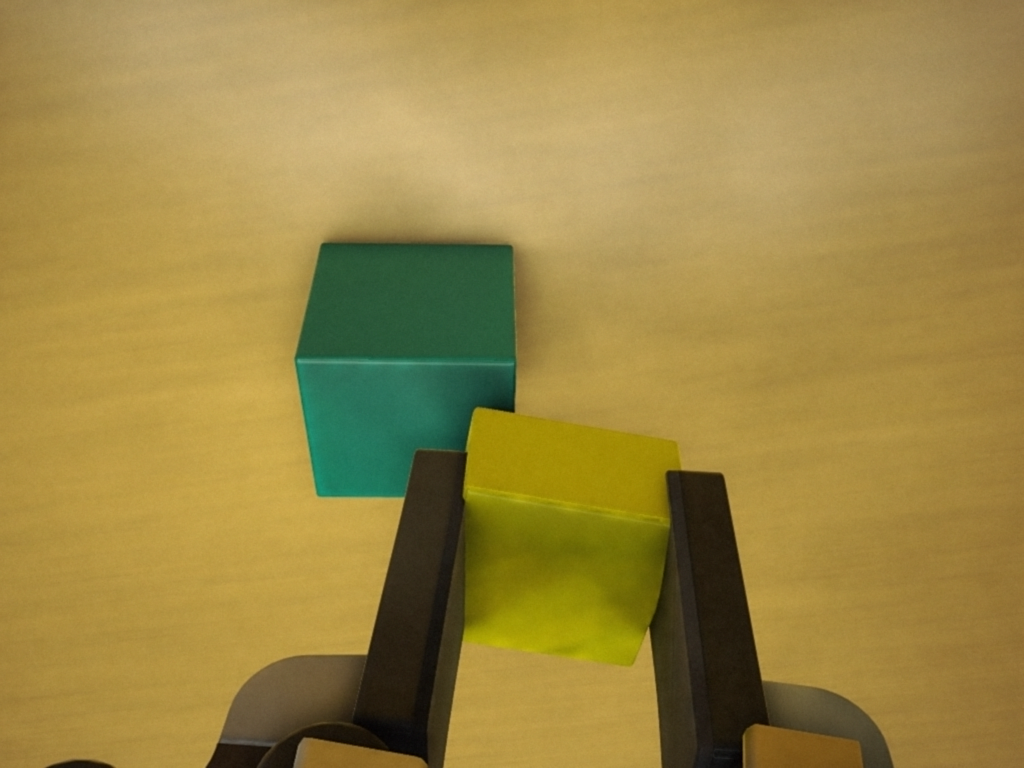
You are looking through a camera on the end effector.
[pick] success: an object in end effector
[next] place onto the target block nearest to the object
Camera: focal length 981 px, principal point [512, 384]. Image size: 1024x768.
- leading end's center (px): [555, 498]
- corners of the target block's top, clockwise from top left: [291, 358], [518, 359], [513, 500], [315, 499]
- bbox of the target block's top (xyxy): [291, 358, 518, 500]
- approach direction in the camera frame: [-0.02, -0.67, 0.74]
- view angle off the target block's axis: 45 degrees
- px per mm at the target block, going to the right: 7.2
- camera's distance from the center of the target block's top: 13.8 cm
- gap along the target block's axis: 12 mm
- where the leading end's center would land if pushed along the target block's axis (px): [551, 431]

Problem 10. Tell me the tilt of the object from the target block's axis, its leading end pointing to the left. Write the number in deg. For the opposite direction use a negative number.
-3

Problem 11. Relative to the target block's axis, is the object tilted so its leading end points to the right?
yes

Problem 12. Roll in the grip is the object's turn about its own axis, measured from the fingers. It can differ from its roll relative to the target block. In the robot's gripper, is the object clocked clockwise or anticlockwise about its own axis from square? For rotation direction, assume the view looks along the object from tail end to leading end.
clockwise

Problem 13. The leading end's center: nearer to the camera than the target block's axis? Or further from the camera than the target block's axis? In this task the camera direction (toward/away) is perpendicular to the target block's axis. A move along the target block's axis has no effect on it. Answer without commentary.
nearer

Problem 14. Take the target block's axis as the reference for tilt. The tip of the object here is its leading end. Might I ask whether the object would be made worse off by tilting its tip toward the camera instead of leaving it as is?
No

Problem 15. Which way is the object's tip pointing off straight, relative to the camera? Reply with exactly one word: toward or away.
away

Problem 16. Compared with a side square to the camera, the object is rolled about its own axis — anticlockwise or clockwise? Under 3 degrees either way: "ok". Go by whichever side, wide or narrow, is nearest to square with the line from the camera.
clockwise

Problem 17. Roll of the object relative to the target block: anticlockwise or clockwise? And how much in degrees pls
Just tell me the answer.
9 degrees clockwise

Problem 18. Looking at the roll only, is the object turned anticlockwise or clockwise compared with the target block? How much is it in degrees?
9 degrees clockwise
